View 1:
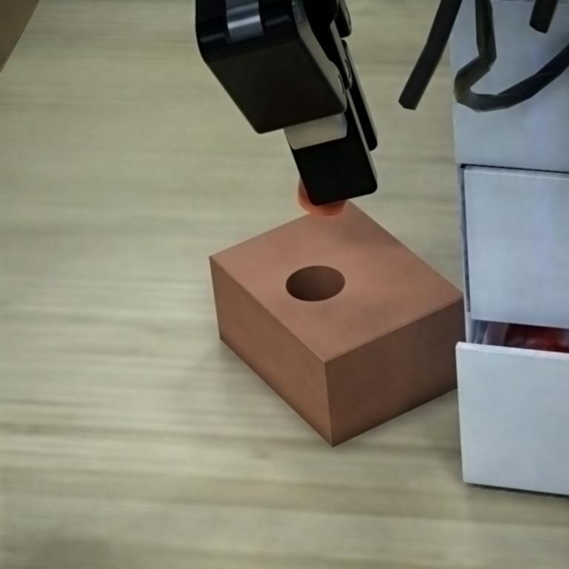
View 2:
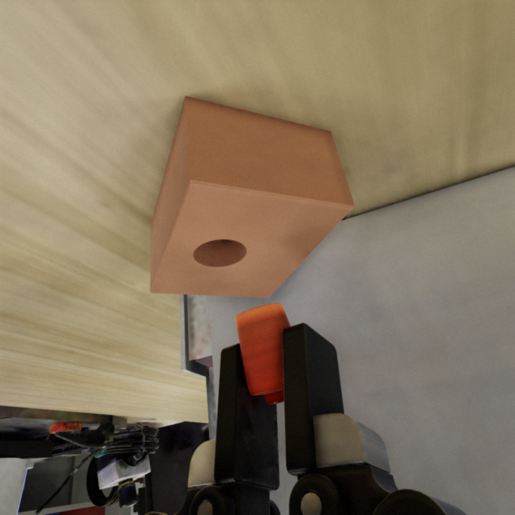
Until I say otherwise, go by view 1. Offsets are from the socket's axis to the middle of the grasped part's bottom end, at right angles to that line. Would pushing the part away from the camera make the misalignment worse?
Yes
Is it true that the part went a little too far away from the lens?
Yes
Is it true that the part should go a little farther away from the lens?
No
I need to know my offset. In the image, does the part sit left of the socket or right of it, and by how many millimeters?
Right of it, 4.3 mm
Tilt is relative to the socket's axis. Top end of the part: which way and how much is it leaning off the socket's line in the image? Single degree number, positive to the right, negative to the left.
15°
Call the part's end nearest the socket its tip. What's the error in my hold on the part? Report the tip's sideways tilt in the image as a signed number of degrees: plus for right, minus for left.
-15°
